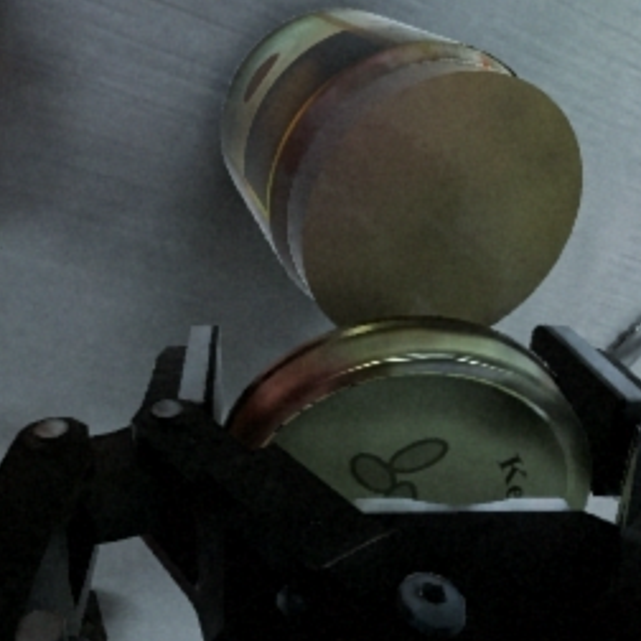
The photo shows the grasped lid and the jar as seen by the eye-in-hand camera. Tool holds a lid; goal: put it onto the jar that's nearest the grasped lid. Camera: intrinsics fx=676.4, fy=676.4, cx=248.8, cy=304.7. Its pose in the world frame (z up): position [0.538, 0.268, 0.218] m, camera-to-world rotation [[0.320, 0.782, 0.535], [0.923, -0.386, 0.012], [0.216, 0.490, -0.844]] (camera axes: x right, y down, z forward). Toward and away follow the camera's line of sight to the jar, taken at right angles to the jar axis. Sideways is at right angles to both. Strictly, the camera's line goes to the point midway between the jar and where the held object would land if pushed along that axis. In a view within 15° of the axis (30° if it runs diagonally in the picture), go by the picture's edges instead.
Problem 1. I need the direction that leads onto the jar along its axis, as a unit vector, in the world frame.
[0.00, 0.00, -1.00]
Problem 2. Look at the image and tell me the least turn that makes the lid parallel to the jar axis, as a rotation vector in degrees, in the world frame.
[-10, 5, 0]
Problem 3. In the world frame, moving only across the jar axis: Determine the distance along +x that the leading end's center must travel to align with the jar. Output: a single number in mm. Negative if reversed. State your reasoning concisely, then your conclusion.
Move right ≈ 41.4 mm, along [-0.32, 0.95, 0.00]
Move farther from the camera ≈ -18.8 mm, along [0.95, 0.32, 0.00]
x: 41.4 × -0.32 + -18.8 × 0.95 = -31.1 mm
So: -31.1
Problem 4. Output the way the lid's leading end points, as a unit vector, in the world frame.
[0.08, 0.18, -0.98]
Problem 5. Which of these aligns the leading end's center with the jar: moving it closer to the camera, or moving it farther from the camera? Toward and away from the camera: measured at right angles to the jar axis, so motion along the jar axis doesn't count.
Closer
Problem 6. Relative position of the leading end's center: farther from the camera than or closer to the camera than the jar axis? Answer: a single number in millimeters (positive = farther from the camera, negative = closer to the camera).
18.8
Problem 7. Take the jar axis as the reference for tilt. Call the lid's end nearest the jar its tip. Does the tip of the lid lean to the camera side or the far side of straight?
It leans to the far side, by 8°.
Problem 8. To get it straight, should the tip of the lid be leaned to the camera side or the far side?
Lean it 8° to the camera side.
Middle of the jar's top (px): (445, 225)
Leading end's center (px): (392, 469)
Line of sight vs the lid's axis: 44°
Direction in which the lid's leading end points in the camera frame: [-0.02, -0.48, 0.87]
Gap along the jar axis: 31.0 mm
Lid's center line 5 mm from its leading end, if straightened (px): (402, 486)
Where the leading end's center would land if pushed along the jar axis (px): (343, 382)
